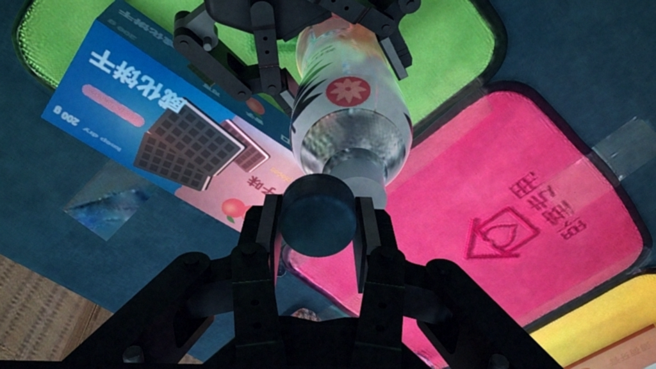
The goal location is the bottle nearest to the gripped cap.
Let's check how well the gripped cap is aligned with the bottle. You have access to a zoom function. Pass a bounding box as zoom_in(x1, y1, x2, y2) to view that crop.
zoom_in(150, 40, 400, 290)
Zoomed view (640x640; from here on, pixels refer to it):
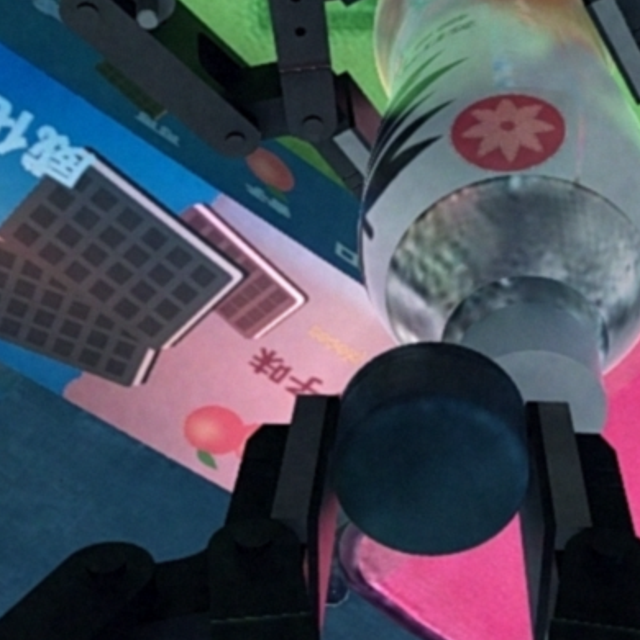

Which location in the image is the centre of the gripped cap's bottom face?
[431, 422]

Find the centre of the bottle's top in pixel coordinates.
[530, 413]

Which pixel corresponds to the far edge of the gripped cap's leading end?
[436, 500]

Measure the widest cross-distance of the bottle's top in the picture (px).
153 px

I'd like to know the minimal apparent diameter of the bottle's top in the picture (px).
122 px

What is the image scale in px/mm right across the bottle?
5.7

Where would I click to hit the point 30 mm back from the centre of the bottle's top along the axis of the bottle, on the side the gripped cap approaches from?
[541, 528]

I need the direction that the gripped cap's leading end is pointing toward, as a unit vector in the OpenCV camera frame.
[-0.01, -0.50, 0.87]

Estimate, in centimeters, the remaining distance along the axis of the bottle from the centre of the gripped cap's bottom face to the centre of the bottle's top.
0.93 cm

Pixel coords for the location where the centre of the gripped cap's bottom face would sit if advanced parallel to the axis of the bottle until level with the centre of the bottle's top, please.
[431, 390]

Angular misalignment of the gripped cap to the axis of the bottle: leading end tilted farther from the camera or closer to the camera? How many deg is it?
farther, 5°

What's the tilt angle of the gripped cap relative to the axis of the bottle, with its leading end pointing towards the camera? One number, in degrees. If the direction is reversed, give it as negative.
-5

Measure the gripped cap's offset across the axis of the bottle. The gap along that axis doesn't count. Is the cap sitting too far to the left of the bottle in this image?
Yes

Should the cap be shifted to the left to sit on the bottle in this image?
No

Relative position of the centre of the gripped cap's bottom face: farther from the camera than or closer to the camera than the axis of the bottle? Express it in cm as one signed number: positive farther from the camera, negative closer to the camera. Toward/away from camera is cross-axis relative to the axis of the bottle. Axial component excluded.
-0.61

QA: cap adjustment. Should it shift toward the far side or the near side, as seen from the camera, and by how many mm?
Far side, 6.1 mm
